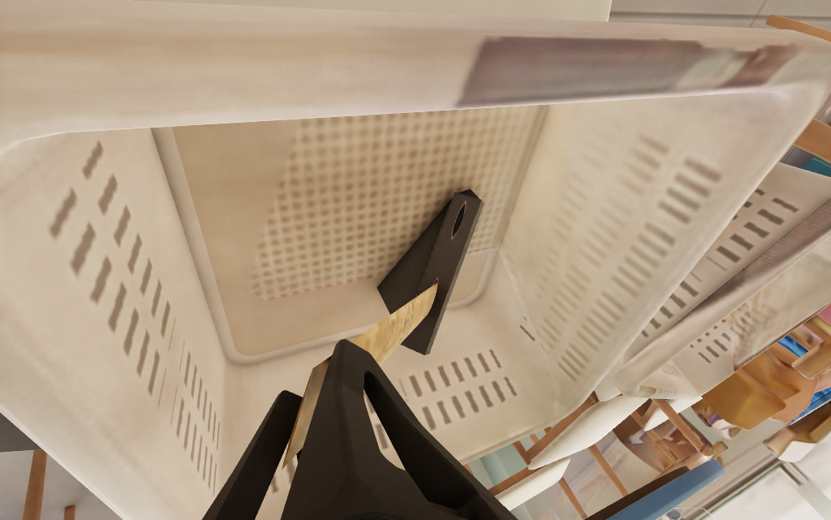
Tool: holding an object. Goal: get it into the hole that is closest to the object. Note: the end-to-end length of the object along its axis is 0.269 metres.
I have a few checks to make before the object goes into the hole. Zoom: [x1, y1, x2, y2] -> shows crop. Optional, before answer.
[370, 250, 470, 350]
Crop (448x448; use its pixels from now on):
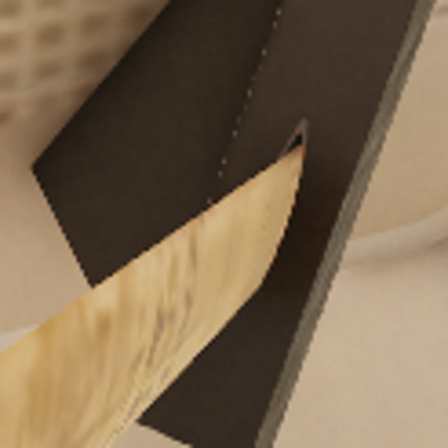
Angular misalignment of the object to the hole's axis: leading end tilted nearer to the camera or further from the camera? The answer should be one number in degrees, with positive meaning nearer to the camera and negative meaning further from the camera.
-8
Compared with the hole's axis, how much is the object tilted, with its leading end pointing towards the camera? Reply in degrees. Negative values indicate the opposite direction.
-8
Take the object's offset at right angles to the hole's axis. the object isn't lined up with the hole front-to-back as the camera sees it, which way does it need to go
back, away from the camera
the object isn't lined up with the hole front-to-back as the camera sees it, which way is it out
forward, toward the camera
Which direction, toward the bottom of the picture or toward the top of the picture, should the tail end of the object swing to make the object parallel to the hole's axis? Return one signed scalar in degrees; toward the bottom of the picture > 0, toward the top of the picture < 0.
-9
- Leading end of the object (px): (280,216)
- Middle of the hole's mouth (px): (274,207)
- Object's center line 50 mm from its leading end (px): (240,253)
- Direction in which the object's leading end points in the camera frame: [0.19, -0.04, 0.98]
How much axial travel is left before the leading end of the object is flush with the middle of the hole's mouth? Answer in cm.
Hard to tell at this size: about 0.00 to 3.30 cm. A closer look would settle it.
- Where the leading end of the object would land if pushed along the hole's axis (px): (287,217)
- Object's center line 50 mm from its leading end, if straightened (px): (206,208)
